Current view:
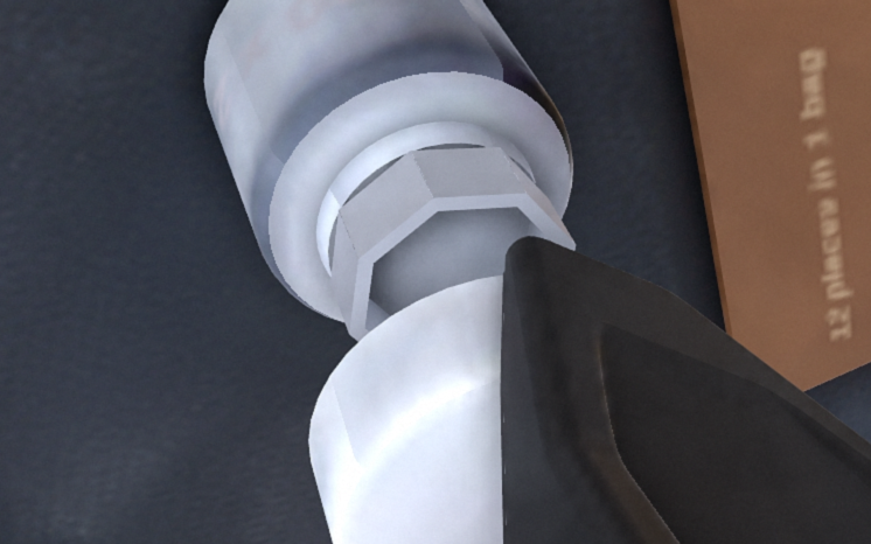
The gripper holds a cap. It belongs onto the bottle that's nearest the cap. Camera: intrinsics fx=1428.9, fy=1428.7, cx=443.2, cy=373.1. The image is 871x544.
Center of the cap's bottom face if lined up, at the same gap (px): (548, 467)
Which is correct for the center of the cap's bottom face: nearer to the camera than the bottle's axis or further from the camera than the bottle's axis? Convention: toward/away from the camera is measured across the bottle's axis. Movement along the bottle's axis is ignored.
Nearer
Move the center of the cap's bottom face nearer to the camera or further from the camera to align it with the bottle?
Further
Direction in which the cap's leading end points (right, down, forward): [-0.25, -0.67, 0.70]
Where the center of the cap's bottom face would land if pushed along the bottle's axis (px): (403, 223)
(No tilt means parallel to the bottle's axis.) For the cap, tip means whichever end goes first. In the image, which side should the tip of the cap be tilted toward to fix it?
Left
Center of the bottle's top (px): (462, 289)
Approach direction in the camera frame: [-0.29, -0.65, 0.70]
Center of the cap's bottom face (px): (485, 403)
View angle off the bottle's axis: 43°
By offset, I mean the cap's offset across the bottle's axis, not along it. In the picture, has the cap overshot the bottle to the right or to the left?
It has overshot to the left.
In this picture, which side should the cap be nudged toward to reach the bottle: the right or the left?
It should be nudged toward the right.
